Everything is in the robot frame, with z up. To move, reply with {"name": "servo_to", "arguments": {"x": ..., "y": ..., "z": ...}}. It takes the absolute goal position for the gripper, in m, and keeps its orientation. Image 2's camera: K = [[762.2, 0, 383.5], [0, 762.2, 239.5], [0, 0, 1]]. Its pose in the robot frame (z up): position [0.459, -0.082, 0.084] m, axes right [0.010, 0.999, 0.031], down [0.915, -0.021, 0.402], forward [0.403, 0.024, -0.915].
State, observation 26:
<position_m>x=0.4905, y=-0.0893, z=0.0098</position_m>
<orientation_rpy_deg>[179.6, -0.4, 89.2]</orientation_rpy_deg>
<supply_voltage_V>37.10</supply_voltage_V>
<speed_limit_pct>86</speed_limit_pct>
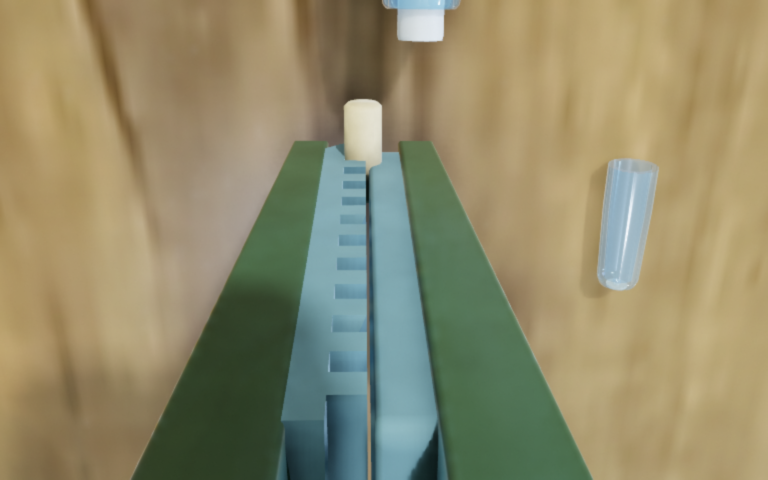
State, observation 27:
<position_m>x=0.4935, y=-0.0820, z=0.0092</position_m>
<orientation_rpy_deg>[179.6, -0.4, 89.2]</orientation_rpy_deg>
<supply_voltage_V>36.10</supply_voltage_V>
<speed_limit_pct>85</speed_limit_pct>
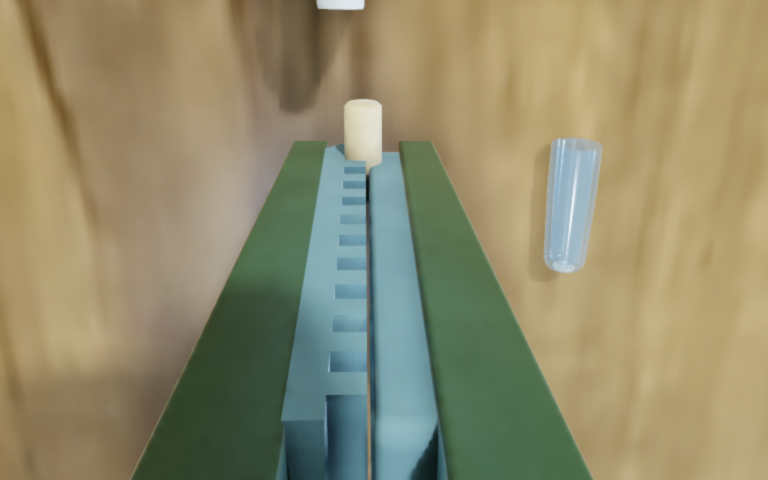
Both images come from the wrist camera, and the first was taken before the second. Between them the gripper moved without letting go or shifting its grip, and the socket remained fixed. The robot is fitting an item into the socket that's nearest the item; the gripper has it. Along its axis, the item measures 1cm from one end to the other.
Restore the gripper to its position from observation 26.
{"name": "servo_to", "arguments": {"x": 0.4905, "y": -0.0893, "z": 0.0098}}
